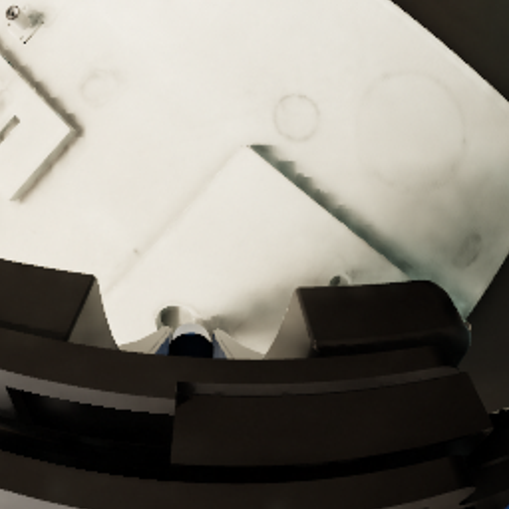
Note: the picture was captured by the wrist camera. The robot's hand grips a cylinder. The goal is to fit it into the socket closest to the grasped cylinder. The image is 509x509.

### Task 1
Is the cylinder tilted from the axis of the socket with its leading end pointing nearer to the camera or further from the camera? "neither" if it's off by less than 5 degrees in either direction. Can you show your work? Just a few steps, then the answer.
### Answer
If it were straight, the cylinder would be seen about 19° from end-on
It's seen about 6° from end-on
Its back end leans 19 - 6 = 13° nearer to the camera, so its leading end points further from the camera
Answer: further

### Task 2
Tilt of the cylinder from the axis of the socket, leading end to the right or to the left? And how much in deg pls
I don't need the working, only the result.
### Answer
0 degrees

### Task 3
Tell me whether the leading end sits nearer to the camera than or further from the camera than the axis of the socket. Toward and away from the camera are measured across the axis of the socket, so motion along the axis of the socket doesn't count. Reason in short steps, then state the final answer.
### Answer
Leading end at (190, 340), socket at (175, 323)
Gap along the axis ≈ 7.3 mm
Pushed straight in, it lands at (192, 335)
Its miss has a component of 6.9 px further from the camera
Scale that way ≈ 2.05 px/mm
Offset = 6.9 / 2.05 = 3.4 mm
Answer: further
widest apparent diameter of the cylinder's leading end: 37 px
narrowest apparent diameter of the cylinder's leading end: 34 px
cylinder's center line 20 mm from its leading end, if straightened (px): (187, 355)
